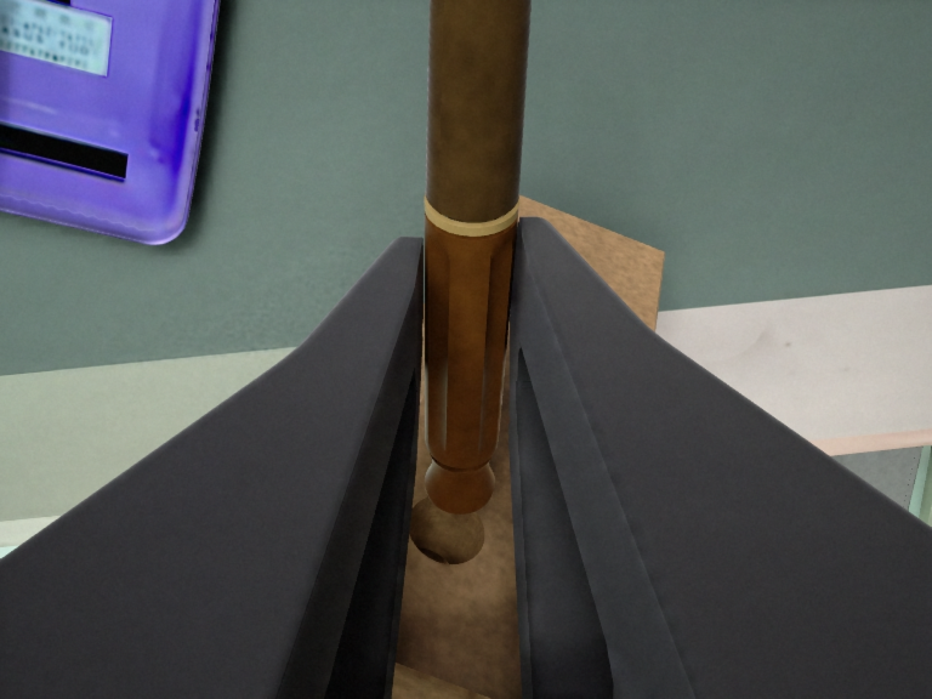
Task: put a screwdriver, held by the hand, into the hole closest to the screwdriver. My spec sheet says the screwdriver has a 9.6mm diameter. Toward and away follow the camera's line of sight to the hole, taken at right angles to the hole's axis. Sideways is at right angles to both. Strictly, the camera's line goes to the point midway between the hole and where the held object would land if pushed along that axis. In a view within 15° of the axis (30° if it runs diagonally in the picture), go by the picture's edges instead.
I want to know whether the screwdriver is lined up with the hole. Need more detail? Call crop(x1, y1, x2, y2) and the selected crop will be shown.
crop(250, 329, 620, 699)
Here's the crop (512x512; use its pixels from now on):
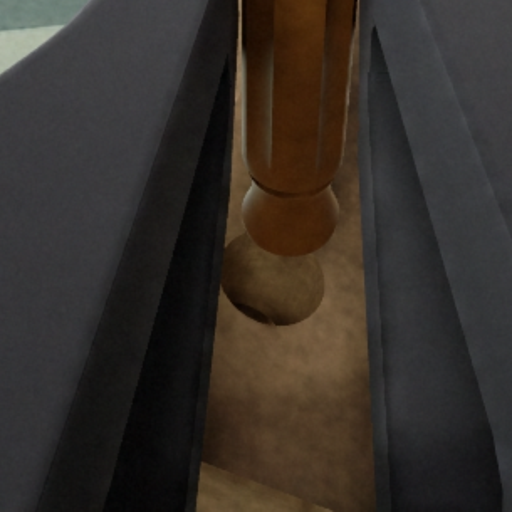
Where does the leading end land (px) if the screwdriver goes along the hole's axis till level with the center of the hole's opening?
[274, 250]
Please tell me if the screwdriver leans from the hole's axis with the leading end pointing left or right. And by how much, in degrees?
Right, 14°
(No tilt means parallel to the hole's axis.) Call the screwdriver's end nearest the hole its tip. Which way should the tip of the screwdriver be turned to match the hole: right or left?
Left
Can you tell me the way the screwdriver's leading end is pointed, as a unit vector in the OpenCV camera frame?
[-0.03, 0.70, 0.71]
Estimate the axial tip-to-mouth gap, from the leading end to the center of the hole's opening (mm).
5.7 mm
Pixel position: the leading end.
[289, 219]
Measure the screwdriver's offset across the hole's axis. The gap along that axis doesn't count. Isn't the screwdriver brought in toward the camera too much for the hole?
No
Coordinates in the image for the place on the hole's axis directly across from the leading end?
[287, 245]
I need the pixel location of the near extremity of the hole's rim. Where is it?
[251, 318]
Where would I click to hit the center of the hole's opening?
[272, 276]
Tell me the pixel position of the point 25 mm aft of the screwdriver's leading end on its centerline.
[297, 44]
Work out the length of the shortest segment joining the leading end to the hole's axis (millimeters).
3.1 mm
